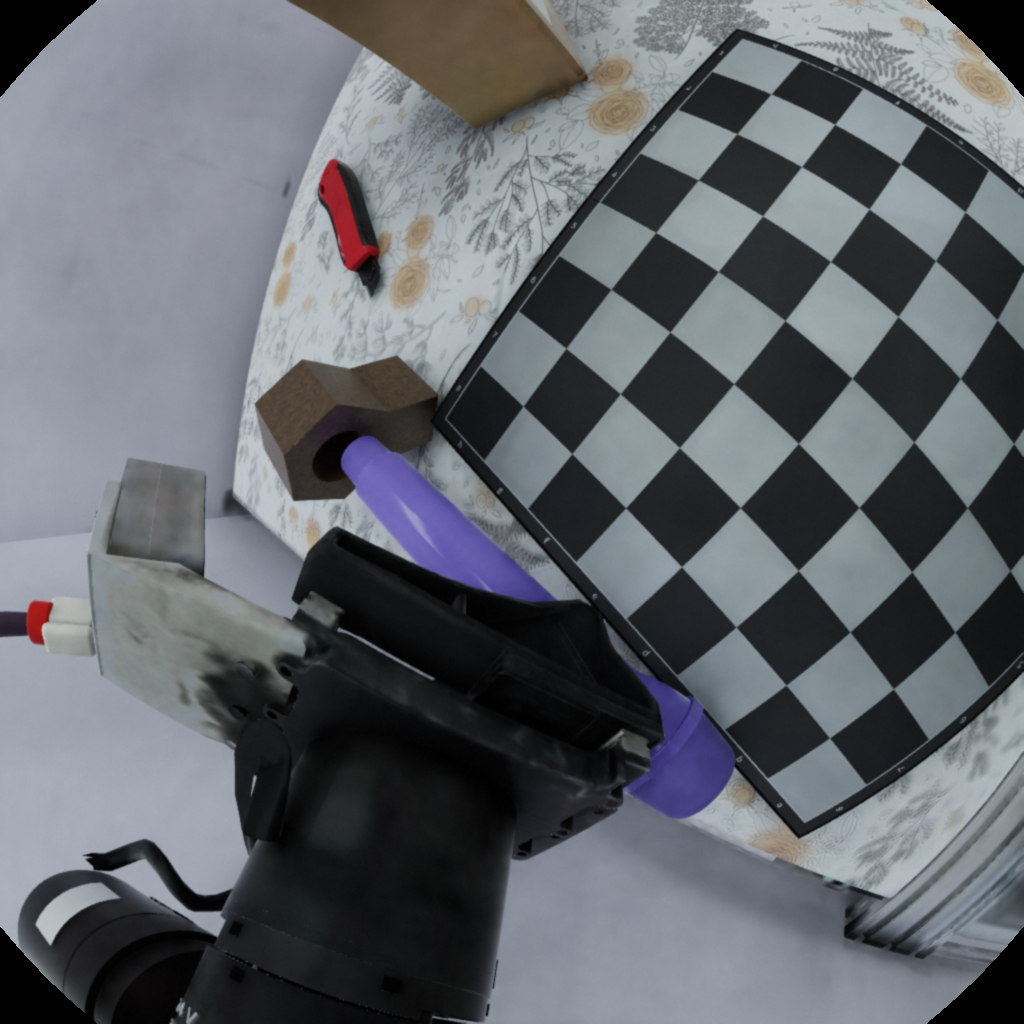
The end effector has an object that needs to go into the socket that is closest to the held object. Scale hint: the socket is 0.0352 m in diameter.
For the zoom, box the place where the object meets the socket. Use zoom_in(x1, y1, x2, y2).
zoom_in(270, 320, 550, 600)
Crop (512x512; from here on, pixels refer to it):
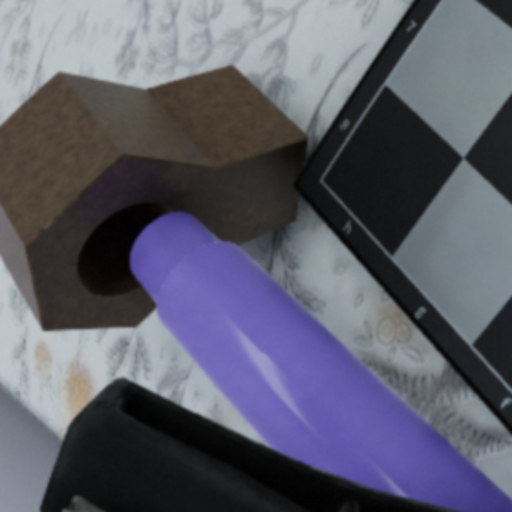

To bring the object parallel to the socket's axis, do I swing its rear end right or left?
Left

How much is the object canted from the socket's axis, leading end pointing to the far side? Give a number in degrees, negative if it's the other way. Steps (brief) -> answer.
Leading end at (163, 245)
50 mm back along its center line: (264, 351)
If it were straight, that would be at (254, 360)
The difference has a component of 0.6 px to the near side
At about 1.84 px/mm, that's 0.6 / 1.84 = 0.3 mm
Its rear end leans asin(0.3 / 50) = 0° that way
So: 0

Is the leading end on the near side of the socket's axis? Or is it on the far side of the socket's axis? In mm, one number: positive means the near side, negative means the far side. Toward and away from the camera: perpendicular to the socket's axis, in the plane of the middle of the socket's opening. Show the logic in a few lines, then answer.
Leading end at (163, 245), socket at (129, 250)
Gap along the axis ≈ 7.1 mm
Pushed straight in, it lands at (152, 230)
Its miss has a component of 1.6 px to the near side
Scale that way ≈ 2.13 px/mm
Offset = 1.6 / 2.13 = 0.8 mm
So: 0.8

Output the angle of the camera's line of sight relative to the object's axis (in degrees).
51

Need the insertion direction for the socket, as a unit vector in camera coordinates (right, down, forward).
[-0.65, -0.67, 0.36]

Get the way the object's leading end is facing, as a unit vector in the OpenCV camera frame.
[-0.70, -0.63, 0.35]

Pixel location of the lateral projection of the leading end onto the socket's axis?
(140, 265)
